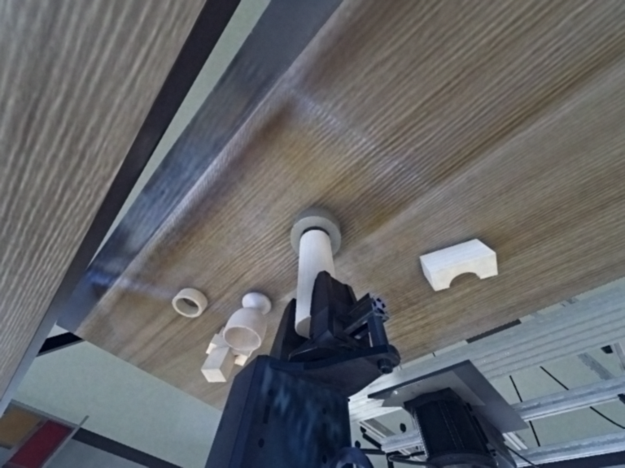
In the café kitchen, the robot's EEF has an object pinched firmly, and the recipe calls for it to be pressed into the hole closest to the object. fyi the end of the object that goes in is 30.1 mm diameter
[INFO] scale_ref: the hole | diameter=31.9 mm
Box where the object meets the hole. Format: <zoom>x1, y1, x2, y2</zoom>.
<zoom>270, 190, 370, 290</zoom>
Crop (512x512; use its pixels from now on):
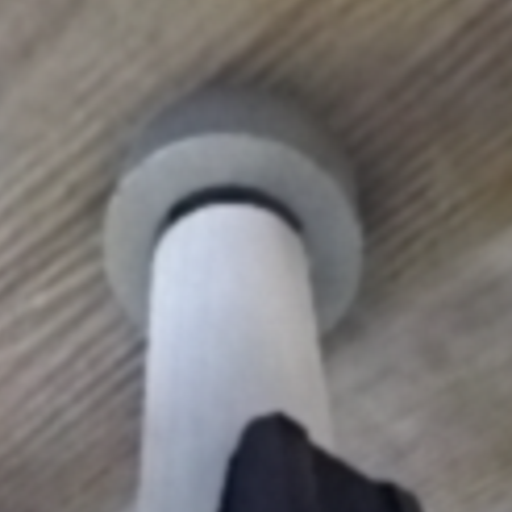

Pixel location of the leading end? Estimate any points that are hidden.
(229, 267)

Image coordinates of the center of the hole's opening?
(231, 257)

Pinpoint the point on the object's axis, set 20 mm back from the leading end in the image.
(232, 333)

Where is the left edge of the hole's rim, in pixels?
(151, 247)

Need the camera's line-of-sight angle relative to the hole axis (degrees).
29

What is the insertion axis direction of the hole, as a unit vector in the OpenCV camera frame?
[0.07, -0.45, 0.89]

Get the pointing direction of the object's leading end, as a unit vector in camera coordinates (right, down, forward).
[-0.02, -0.56, 0.83]

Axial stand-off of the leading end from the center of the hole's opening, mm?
4 mm

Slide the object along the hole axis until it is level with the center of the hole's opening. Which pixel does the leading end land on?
(230, 257)

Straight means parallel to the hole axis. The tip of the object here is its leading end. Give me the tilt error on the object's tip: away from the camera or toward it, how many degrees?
Toward the camera, 7°

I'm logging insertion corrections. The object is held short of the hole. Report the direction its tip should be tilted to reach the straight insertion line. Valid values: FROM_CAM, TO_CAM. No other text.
FROM_CAM

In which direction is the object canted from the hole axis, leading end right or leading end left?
left

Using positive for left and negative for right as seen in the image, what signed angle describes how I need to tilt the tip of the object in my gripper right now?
-6°
